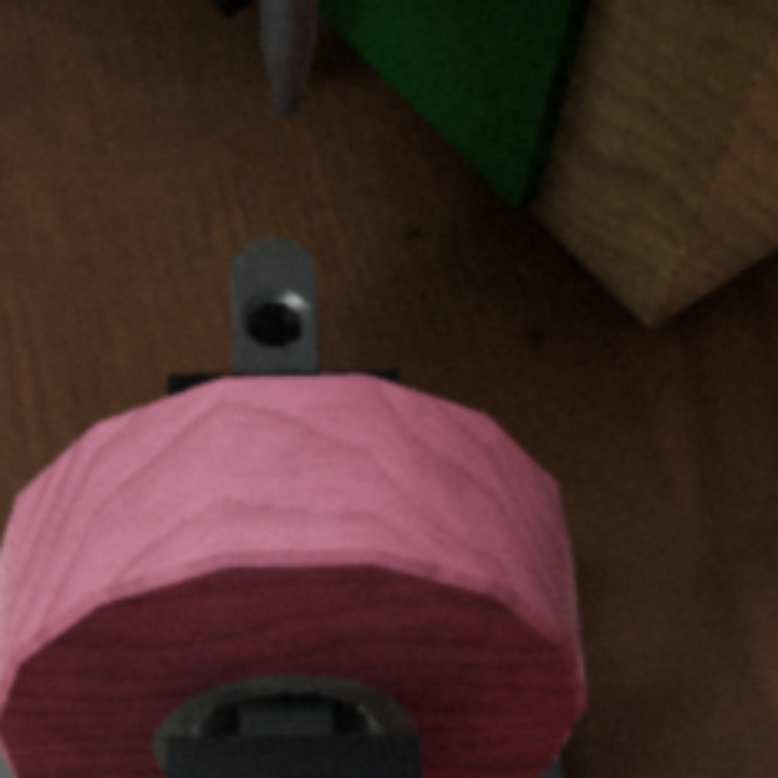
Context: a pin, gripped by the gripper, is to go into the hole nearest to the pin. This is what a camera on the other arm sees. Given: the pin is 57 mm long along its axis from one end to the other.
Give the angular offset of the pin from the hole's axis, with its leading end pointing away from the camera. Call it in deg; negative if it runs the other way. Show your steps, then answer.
If it were straight, the pin would be seen about 53° from end-on
It's seen about 72° from end-on
Its upper end leans 72 - 53 = 19° away from the camera, so its leading end points towards the camera
Final answer: -19
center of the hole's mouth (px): (275, 318)
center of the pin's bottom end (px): (287, 114)
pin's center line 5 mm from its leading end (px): (288, 54)
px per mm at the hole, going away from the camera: 6.3
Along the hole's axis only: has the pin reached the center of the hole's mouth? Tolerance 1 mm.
no
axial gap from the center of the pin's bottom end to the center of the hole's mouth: 25.4 mm
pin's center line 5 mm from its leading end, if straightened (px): (290, 63)
